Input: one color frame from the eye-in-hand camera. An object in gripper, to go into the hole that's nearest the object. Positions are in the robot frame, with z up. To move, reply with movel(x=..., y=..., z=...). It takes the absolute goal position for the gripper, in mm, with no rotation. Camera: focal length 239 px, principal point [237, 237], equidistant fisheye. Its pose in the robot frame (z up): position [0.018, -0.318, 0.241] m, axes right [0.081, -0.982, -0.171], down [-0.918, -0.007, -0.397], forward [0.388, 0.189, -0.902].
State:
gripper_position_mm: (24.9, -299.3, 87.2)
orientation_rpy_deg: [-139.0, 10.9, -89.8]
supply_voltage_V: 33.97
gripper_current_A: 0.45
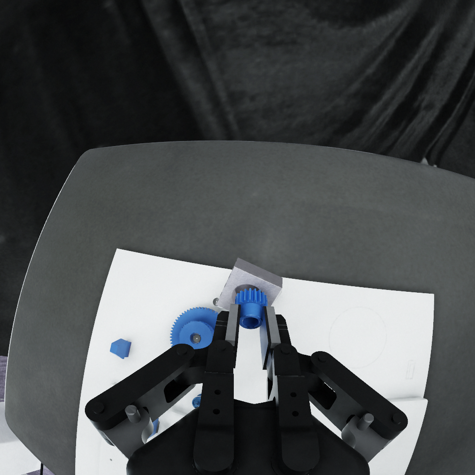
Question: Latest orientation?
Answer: [-139.0, 10.9, -89.8]
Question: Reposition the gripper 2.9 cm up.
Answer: movel(x=24.9, y=-299.3, z=116.2)
